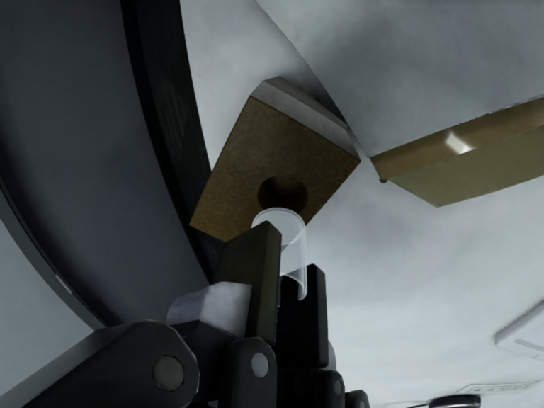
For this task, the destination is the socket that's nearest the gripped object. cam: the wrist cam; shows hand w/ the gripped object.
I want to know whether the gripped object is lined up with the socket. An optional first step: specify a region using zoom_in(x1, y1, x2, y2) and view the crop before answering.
zoom_in(230, 150, 370, 290)
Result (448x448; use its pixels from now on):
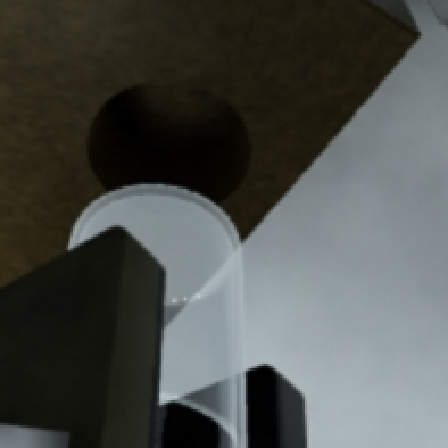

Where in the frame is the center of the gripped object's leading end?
(156, 246)

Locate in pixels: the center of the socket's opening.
(168, 152)

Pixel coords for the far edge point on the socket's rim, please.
(162, 215)

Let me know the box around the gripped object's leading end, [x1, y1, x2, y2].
[72, 180, 241, 304]

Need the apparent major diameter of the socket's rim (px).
165

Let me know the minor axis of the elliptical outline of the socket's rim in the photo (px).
134

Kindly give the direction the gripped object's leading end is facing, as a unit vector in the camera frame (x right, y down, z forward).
[0.09, -0.61, 0.78]

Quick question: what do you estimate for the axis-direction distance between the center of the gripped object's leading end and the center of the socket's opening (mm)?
24

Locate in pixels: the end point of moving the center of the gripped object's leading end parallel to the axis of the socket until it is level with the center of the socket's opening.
(166, 140)

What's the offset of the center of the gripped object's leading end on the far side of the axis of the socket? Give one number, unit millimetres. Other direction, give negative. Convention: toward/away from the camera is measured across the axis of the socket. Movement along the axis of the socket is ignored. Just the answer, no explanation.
-2

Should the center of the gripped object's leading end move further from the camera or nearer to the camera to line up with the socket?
further
